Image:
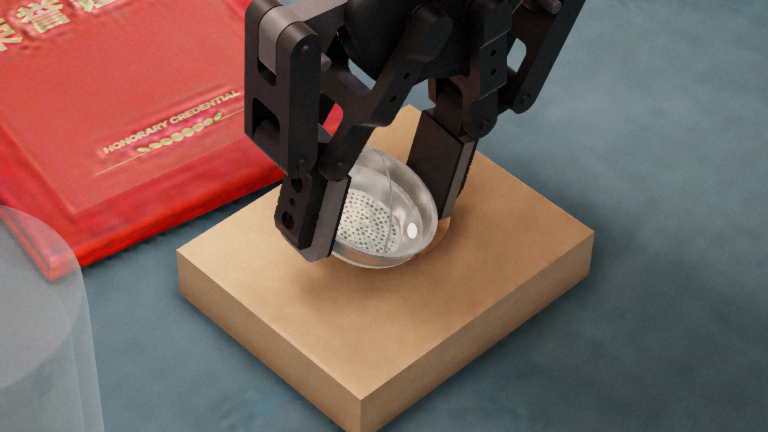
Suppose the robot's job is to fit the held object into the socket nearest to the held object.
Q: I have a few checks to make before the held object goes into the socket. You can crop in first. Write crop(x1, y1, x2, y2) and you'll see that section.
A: crop(130, 82, 480, 432)
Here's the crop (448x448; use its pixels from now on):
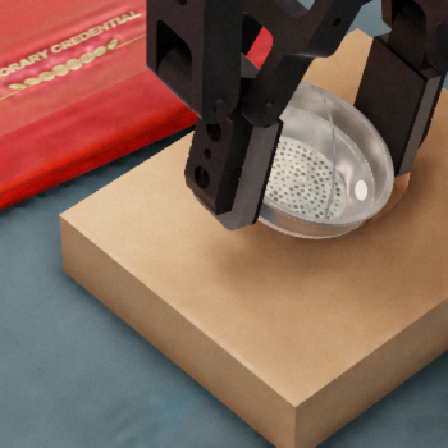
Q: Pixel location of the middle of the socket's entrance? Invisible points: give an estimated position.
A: (319, 168)
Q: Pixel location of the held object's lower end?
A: (289, 183)
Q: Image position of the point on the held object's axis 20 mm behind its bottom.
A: (315, 139)
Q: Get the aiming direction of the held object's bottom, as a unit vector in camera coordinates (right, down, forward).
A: [-0.38, 0.61, 0.69]
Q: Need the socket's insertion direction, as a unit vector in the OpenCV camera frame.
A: [-0.02, 0.72, 0.70]
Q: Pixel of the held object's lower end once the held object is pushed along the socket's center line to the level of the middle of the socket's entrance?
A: (288, 206)
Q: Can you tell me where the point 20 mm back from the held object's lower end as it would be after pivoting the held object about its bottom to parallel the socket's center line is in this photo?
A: (289, 132)
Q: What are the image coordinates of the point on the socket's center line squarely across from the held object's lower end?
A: (320, 145)
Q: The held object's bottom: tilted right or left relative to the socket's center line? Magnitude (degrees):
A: 21° left
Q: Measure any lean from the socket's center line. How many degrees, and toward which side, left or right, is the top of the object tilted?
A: 21 degrees, right
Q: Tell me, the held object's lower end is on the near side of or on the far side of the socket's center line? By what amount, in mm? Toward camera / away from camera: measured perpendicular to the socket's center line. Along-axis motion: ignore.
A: 15.9 mm to the near side
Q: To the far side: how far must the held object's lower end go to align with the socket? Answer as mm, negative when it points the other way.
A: 15.9
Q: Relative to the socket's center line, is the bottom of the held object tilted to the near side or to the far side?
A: Far side
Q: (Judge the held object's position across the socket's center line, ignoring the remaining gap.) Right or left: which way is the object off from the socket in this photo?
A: It's off to the left.
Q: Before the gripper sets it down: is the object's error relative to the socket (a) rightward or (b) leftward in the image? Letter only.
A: b
